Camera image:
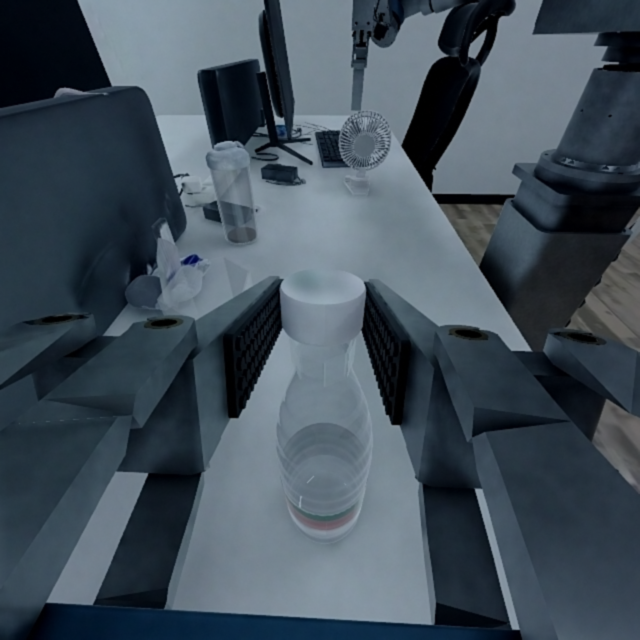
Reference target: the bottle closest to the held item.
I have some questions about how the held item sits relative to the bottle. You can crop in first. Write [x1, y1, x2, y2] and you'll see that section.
[230, 240, 380, 390]
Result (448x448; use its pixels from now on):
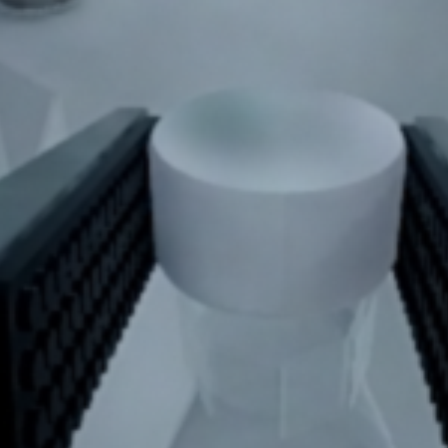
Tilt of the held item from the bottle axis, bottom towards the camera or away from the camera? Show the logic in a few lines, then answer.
If it were straight, the held item would be seen about 47° from end-on
It's seen about 58° from end-on
Its upper end leans 58 - 47 = 11° away from the camera, so its bottom points towards the camera
Answer: towards
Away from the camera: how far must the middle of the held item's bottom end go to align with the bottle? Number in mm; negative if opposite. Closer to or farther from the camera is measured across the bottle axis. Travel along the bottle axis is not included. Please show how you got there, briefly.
Bottom at (275,254), bottle at (276,291)
Gap along the axis ≈ 4.4 mm
Pushed straight on, it lands at (275,276)
Its miss has a component of 15.0 px away from the camera
Scale that way ≈ 5.03 px/mm
Offset = 15.0 / 5.03 = 3.0 mm
Answer: -3.0
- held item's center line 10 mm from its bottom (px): (276,190)
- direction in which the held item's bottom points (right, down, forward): [-0.02, 0.86, 0.52]
